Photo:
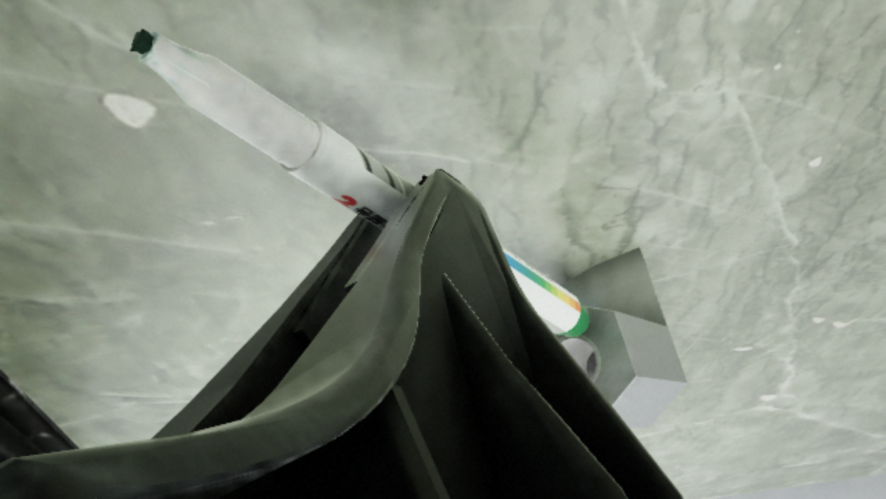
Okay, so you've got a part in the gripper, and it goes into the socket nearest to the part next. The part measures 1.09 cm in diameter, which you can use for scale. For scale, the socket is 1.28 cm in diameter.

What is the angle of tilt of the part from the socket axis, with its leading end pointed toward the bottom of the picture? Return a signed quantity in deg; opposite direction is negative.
10
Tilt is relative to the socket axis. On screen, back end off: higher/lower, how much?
Higher, 10°
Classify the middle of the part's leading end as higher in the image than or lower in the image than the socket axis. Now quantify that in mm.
higher, 10.6 mm
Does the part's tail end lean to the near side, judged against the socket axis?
no
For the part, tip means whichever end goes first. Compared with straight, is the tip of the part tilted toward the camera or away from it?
The tip is tilted 4° toward the camera.
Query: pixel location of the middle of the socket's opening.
(573, 362)
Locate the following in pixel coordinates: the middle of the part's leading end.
(574, 321)
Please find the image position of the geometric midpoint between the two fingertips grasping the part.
(392, 188)
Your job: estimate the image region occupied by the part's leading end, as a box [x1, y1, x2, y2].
[559, 305, 590, 338]
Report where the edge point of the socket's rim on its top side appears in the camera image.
(577, 338)
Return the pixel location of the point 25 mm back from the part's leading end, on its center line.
(526, 290)
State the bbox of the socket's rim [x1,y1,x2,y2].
[551, 338, 596, 387]
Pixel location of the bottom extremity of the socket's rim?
(569, 387)
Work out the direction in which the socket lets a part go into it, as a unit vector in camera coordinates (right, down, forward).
[0.56, 0.18, 0.81]
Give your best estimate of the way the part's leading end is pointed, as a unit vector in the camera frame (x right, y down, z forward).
[0.58, 0.36, 0.73]
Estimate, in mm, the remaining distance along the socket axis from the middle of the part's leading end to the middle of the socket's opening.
2.3 mm
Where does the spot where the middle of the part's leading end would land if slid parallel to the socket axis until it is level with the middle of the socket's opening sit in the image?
(578, 322)
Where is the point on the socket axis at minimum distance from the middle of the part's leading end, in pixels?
(569, 362)
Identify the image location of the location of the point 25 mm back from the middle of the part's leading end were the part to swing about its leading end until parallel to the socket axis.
(529, 310)
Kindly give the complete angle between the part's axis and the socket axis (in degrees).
11°
